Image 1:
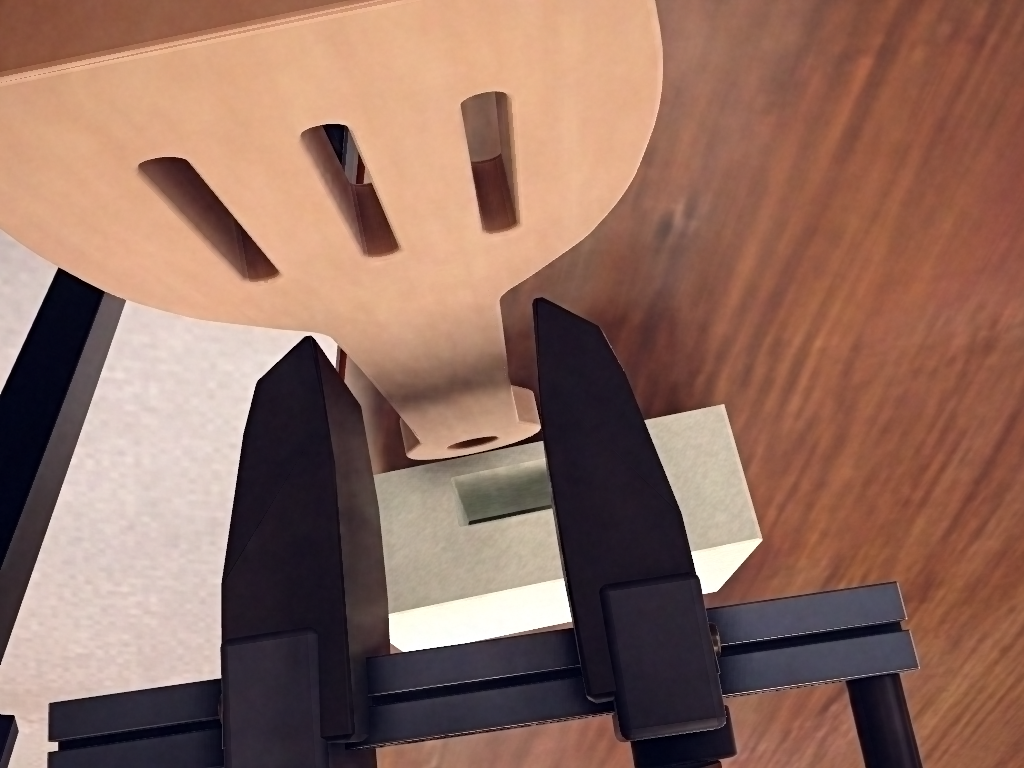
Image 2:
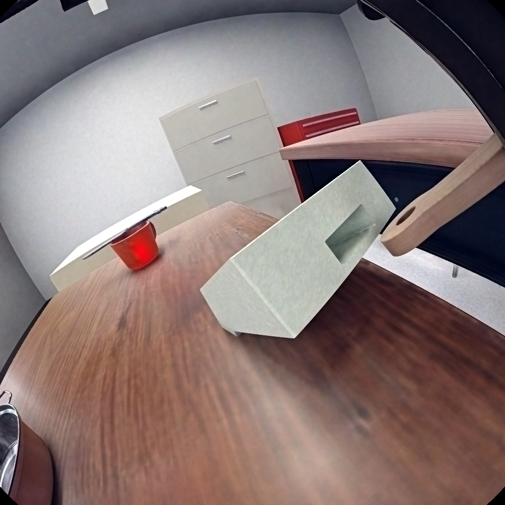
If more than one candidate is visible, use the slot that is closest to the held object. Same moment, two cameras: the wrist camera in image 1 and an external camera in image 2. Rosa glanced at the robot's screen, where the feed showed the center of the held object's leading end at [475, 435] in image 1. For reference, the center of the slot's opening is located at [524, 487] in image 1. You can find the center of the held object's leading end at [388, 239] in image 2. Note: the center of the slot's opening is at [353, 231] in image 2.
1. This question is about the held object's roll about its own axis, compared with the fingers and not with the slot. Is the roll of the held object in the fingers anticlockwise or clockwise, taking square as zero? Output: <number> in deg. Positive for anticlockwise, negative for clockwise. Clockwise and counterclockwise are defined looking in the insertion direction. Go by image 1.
4
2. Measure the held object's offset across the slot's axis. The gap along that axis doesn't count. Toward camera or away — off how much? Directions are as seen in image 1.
11.0 mm away from the camera.
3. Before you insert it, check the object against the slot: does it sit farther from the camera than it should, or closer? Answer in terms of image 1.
Farther
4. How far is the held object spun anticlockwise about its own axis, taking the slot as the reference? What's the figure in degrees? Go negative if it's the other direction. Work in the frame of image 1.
1
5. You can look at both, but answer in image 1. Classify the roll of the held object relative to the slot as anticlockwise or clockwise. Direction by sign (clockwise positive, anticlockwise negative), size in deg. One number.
-1
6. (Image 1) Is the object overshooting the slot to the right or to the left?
left
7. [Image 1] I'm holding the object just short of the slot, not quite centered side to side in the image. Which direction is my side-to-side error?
Leftward.
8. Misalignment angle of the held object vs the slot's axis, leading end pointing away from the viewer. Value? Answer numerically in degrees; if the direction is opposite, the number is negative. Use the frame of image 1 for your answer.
9
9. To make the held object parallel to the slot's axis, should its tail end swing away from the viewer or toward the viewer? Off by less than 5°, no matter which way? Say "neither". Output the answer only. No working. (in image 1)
away
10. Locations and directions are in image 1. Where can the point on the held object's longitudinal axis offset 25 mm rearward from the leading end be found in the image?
[465, 412]
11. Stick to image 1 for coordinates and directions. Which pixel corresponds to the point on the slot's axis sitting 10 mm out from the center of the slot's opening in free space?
[522, 474]
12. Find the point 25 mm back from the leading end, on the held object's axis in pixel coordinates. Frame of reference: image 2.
[438, 204]
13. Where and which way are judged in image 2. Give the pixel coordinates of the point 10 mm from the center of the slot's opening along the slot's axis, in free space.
[372, 221]
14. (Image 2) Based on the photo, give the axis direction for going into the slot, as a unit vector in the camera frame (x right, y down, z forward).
[-0.33, 0.27, 0.90]
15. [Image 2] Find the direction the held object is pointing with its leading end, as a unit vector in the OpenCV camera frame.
[-0.25, 0.39, 0.89]
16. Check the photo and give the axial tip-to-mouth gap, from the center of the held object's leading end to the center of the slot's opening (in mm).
5.6 mm
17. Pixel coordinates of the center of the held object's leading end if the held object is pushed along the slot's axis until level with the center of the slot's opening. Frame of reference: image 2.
[377, 244]
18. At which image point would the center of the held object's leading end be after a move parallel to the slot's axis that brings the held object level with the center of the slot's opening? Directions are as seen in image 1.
[477, 443]
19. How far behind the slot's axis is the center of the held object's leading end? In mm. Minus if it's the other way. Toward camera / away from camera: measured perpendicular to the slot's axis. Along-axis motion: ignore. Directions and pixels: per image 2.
10.5
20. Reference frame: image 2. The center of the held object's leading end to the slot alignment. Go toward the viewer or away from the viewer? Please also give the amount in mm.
toward, 10.5 mm
